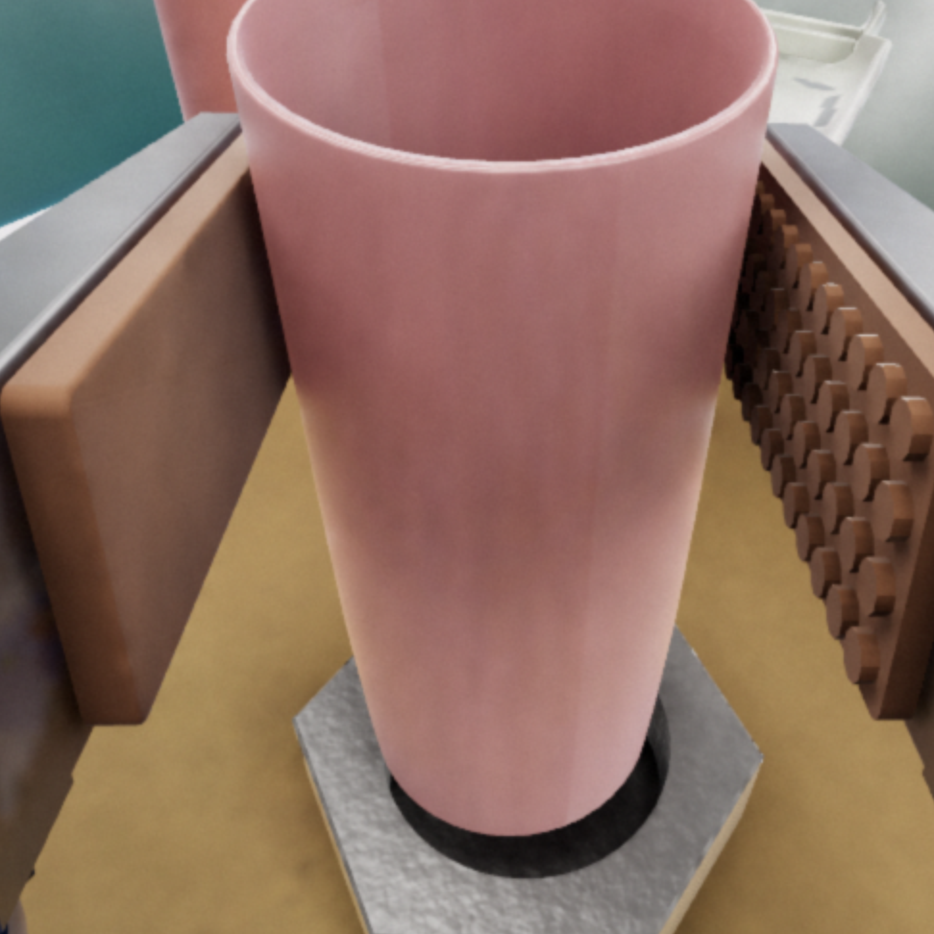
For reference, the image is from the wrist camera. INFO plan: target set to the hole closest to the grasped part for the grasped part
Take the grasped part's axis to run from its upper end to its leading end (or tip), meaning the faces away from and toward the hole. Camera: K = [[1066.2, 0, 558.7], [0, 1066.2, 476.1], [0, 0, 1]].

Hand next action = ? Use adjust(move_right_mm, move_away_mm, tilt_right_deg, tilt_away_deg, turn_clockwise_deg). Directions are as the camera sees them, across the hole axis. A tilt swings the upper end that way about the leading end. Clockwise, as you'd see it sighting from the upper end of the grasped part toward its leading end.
adjust(2.0, -3.5, 1, -1, 0)
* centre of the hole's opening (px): (526, 735)
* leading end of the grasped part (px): (512, 710)
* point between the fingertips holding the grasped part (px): (507, 240)
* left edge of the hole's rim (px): (382, 734)
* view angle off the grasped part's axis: 30.8°
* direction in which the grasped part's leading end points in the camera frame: [-0.03, 0.68, 0.73]

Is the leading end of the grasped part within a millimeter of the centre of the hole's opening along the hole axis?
yes
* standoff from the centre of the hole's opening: 0.4 mm
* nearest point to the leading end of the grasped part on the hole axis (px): (527, 734)
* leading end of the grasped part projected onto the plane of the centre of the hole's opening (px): (512, 711)
